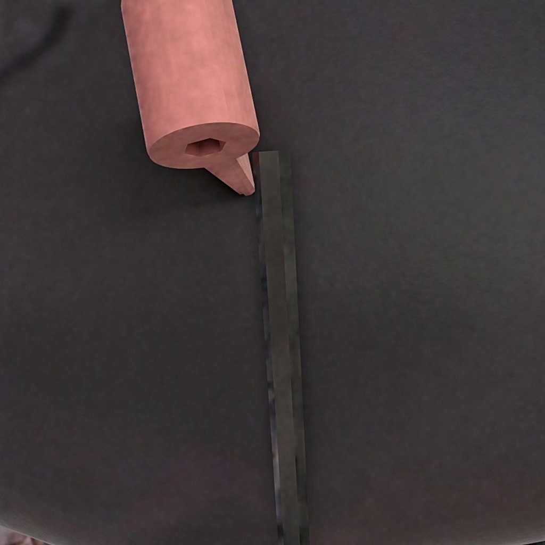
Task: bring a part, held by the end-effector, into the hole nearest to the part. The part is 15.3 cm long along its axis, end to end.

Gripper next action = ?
Tilt the part's rear end 8 degrees right and 20 degrees toward the camera, pivoting on its leading end. Shift the part 9.4 mm left and 2.0 mm away from the camera. Then push it straight in.
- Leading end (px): x=271, y=151
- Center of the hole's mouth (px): x=205, y=147
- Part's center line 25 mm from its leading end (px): x=280, y=316
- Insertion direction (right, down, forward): [-0.20, -0.97, 0.11]
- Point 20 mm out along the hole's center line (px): x=230, y=278
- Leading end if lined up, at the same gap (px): x=209, y=168
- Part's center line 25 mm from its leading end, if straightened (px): x=307, y=321
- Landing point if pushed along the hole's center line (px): x=266, y=130
